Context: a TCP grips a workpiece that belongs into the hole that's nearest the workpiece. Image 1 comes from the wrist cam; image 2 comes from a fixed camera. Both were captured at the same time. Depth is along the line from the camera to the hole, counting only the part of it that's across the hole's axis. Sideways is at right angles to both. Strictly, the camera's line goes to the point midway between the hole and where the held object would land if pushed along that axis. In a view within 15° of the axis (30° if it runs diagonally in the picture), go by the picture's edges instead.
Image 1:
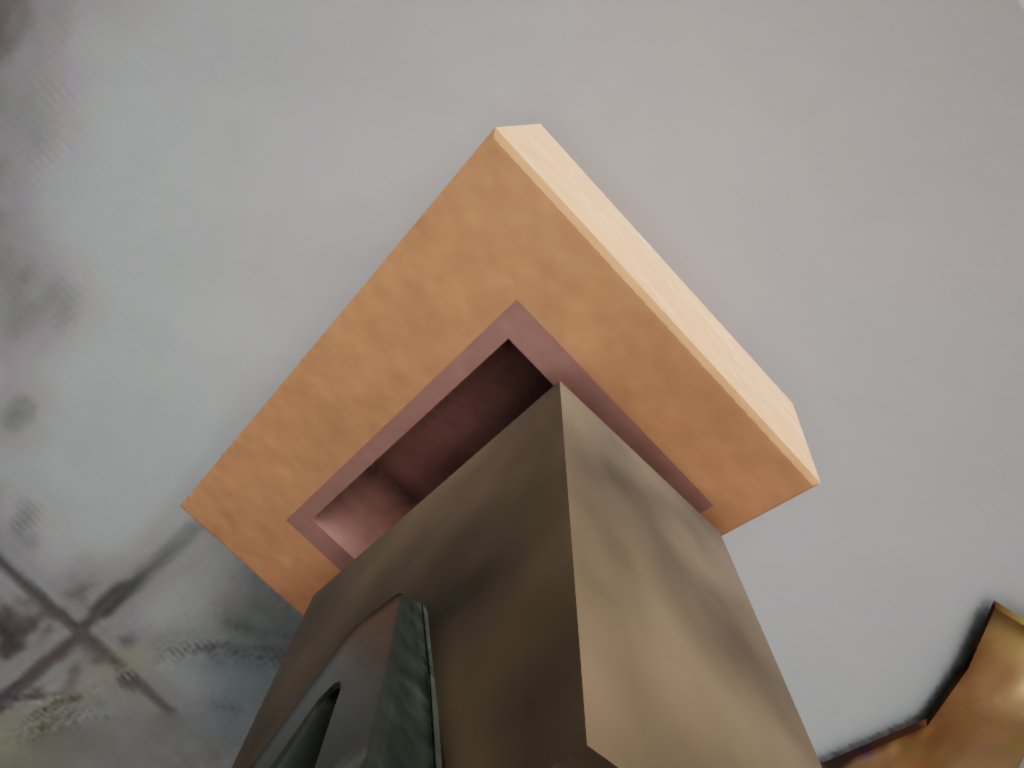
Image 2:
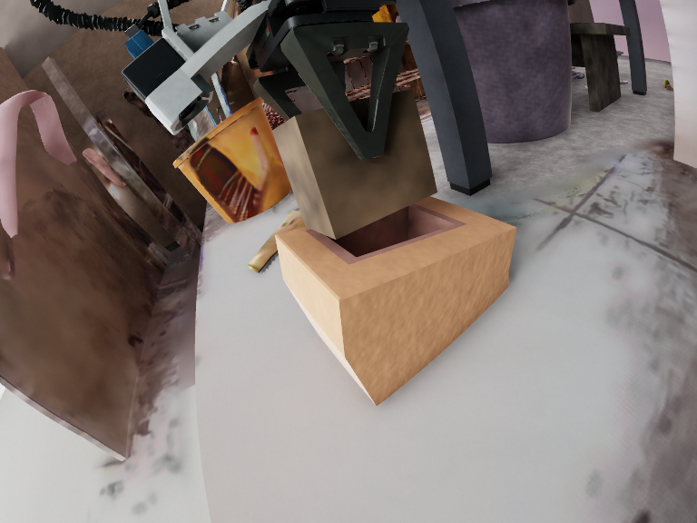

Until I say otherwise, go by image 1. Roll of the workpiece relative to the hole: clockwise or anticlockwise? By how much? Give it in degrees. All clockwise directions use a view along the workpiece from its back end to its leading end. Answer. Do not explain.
Clockwise, 1°
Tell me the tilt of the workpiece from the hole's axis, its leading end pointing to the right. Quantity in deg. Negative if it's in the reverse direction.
-12
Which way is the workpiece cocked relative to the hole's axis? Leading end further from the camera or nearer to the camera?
Further
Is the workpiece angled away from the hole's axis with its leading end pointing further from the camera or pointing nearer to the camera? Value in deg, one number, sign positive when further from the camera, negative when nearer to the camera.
5
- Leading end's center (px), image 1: (506, 565)
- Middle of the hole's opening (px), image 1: (470, 513)
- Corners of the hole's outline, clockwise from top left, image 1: (311, 519), (508, 338), (671, 507), (443, 641)
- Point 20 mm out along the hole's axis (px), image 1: (439, 570)
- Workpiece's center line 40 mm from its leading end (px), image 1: (493, 738)
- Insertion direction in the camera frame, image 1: [0.27, -0.41, 0.87]
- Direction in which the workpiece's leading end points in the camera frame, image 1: [0.04, -0.42, 0.91]
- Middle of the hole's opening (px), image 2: (387, 226)
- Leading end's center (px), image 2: (370, 209)
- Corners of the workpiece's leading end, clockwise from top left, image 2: (305, 226), (394, 188), (437, 192), (335, 239)
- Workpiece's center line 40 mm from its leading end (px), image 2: (354, 152)
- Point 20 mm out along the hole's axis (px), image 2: (387, 197)
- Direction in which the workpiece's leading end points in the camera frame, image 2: [0.28, 0.87, 0.41]
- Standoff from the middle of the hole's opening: 10.5 mm
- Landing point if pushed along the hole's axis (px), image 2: (371, 223)
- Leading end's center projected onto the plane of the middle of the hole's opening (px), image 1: (518, 535)
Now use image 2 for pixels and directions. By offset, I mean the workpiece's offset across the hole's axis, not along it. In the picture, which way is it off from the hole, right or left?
left
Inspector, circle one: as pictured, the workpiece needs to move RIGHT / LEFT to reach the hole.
Right
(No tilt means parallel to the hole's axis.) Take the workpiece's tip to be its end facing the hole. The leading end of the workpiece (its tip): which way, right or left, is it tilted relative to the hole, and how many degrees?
Right, 13°
